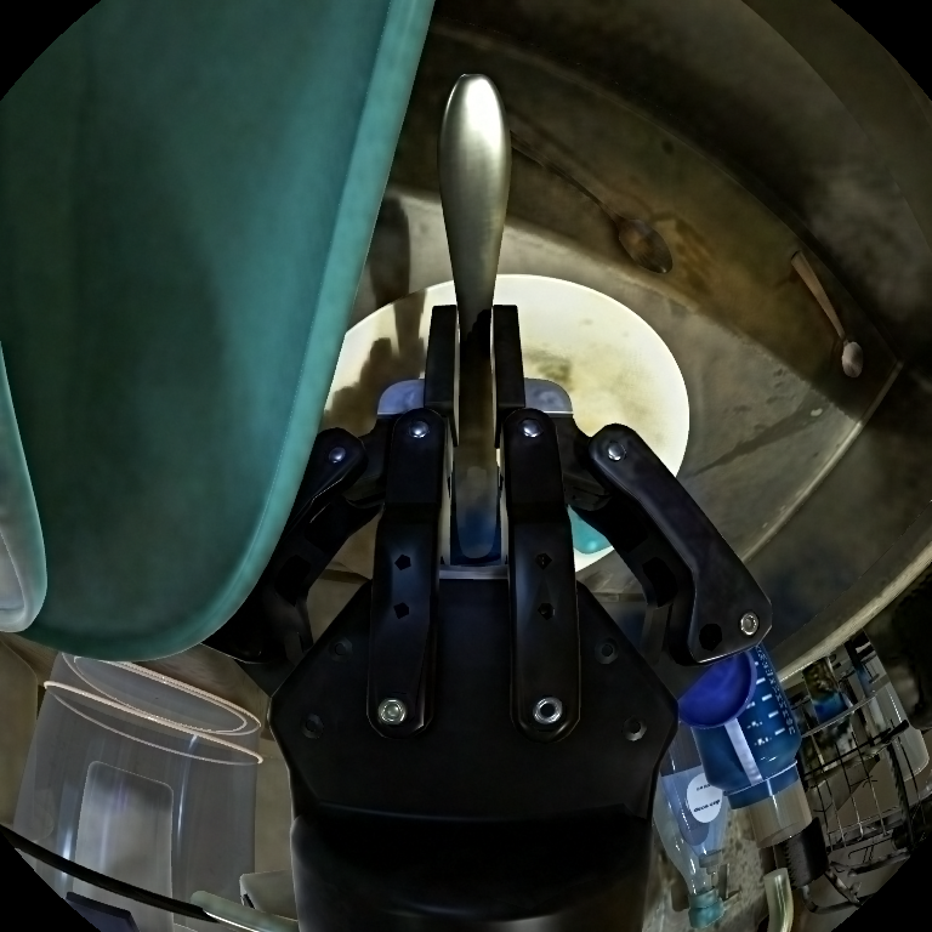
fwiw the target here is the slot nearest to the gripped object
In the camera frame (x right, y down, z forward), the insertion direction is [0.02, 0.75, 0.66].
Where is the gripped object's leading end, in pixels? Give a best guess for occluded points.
x=476, y=557

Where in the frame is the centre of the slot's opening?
x=477, y=558

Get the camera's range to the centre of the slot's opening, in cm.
19.1 cm

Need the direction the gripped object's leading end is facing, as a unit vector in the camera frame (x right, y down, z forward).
[0.02, 0.80, 0.60]

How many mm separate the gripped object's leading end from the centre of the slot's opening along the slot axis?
0.6 mm

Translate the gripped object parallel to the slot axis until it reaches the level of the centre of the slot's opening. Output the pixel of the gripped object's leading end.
x=476, y=558

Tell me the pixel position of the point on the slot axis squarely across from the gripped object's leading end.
x=477, y=557

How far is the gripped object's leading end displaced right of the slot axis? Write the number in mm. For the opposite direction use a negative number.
-0.5

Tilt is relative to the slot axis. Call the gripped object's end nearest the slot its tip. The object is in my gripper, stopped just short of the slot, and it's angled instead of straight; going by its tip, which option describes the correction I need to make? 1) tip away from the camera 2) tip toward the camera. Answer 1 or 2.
1

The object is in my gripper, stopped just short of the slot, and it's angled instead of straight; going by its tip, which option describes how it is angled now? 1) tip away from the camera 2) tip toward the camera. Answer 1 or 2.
2

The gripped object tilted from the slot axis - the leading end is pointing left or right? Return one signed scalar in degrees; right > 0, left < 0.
0
